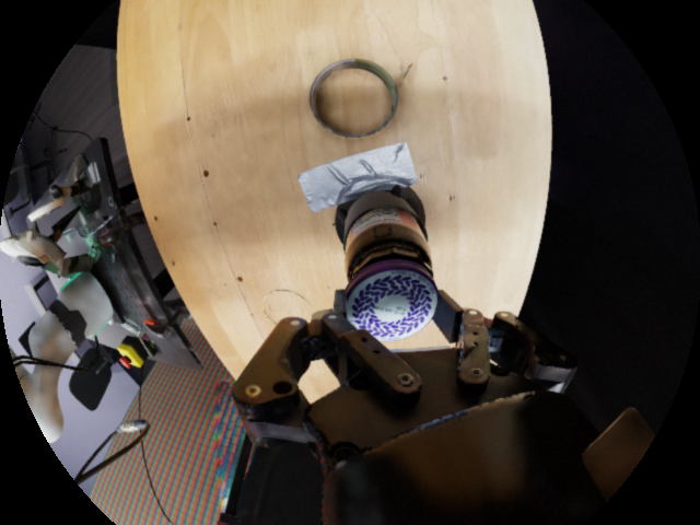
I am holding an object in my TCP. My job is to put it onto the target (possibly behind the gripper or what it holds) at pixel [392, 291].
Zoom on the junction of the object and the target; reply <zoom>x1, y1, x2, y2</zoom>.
<zoom>310, 190, 490, 370</zoom>
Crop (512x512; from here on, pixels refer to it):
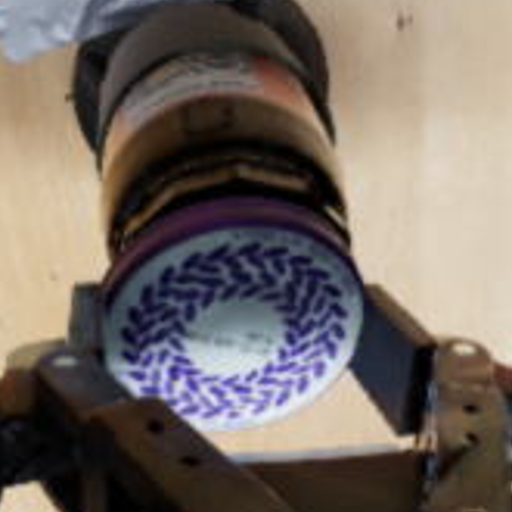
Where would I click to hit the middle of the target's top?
[236, 288]
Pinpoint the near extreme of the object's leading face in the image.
[212, 199]
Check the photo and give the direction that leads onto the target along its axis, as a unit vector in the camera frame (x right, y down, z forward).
[0.05, -0.50, 0.86]
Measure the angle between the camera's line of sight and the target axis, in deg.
37.4
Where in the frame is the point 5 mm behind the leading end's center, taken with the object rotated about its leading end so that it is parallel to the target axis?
[231, 329]
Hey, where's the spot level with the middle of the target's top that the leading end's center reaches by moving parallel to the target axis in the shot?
[228, 308]
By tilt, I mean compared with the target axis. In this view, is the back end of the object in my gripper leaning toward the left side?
No
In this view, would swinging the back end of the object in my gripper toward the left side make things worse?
No
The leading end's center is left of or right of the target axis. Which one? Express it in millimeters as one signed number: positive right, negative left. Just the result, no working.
-2.5
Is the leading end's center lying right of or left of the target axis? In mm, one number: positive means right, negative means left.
-2.5
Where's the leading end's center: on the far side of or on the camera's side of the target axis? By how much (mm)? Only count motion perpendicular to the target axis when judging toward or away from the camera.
5.9 mm to the far side
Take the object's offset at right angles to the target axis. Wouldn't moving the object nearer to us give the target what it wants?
Yes
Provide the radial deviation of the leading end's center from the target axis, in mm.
6.4
